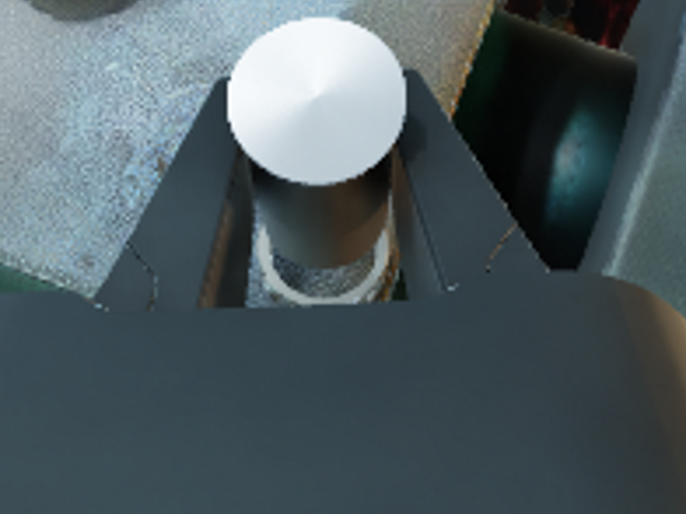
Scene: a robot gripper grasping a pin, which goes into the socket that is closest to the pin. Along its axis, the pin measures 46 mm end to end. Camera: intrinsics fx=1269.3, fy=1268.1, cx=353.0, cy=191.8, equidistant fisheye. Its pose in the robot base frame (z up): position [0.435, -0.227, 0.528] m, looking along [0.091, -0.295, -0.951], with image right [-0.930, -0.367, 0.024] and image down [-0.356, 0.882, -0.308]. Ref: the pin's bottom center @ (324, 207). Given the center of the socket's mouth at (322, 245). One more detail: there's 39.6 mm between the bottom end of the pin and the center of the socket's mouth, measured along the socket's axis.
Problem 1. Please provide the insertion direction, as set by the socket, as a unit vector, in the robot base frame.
[0.00, 0.00, -1.00]
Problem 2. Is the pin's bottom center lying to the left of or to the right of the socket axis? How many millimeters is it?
0.2 mm right
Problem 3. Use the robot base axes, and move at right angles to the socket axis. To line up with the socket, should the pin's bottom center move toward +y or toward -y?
-y
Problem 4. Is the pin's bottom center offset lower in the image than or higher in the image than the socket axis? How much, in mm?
5.0 mm lower
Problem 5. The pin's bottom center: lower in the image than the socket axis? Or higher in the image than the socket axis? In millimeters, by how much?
5.0 mm lower
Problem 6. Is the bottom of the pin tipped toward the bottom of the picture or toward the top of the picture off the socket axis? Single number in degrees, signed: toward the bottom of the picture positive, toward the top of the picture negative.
0
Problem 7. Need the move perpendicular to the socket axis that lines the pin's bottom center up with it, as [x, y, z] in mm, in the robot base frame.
[2.1, -4.6, 0.0]
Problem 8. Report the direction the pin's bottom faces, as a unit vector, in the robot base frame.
[-0.02, -0.01, -1.00]
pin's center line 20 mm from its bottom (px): (321, 166)
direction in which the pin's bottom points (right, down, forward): [0.00, 0.30, 0.95]
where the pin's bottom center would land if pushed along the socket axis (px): (324, 271)
